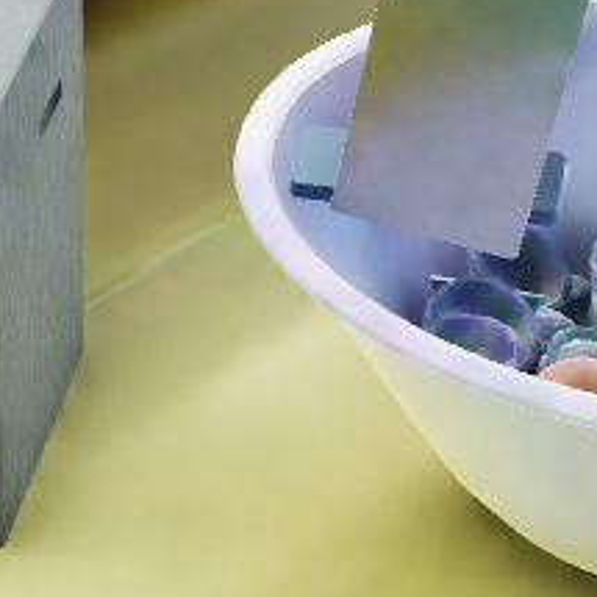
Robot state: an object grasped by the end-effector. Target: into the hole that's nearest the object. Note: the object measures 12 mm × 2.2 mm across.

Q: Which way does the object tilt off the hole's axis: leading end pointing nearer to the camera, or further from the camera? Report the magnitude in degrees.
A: 2° further
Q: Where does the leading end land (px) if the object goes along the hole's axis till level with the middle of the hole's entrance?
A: [50, 131]
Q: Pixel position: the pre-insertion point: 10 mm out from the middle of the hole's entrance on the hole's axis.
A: [126, 117]
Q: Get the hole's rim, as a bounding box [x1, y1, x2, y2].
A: [39, 79, 62, 144]
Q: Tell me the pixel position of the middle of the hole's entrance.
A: [50, 109]
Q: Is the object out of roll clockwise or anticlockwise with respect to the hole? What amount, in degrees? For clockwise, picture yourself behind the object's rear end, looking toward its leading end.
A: 11° anticlockwise
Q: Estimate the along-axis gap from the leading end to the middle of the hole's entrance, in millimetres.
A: 32
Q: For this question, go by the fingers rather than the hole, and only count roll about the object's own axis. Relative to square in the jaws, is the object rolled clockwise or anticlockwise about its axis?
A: anticlockwise
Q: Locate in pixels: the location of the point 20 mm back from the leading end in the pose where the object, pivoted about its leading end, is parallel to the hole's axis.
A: [450, 176]
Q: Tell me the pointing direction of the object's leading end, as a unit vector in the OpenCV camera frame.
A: [-0.97, -0.12, 0.20]
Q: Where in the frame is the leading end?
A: [294, 159]
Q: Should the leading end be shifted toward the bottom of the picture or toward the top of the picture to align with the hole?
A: up
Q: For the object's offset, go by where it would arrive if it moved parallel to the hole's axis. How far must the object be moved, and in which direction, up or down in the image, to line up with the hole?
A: 3 mm up
